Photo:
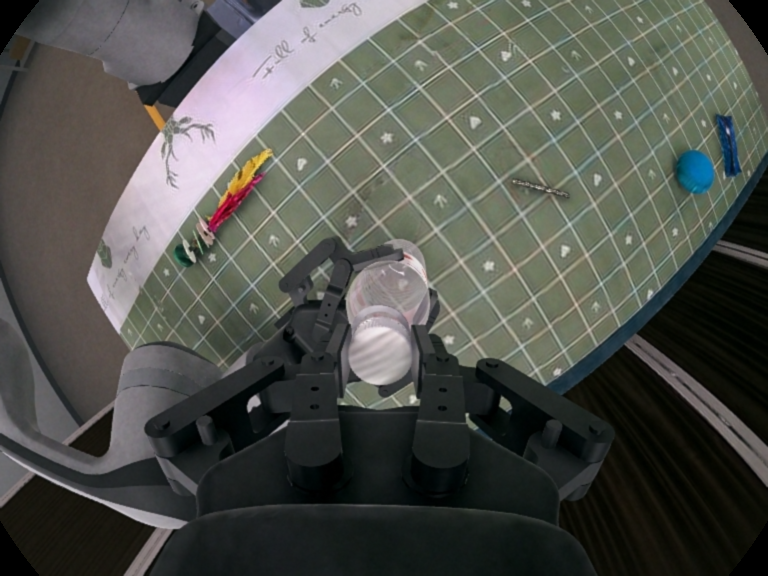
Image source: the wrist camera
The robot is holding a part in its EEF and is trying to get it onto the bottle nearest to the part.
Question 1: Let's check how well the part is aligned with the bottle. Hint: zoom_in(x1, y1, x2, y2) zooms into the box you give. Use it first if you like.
zoom_in(310, 290, 420, 400)
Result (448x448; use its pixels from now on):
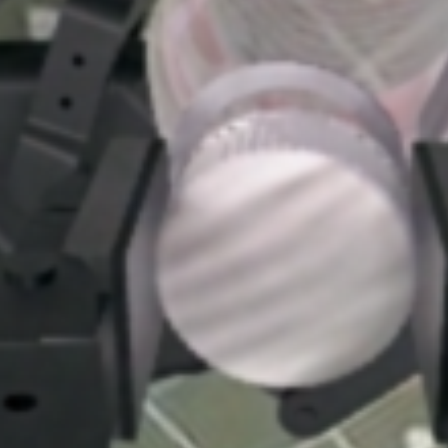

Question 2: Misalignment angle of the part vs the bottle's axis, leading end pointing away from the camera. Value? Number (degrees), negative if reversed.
+6

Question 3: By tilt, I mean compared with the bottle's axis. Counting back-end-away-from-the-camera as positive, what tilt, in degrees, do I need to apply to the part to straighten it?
6 degrees
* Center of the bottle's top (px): (286, 175)
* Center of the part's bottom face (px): (289, 224)
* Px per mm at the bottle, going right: 7.2
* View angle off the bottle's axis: 25°
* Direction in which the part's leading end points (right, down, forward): [0.01, -0.19, 0.98]
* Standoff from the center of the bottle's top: 14.9 mm
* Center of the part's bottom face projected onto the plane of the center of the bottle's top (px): (300, 177)
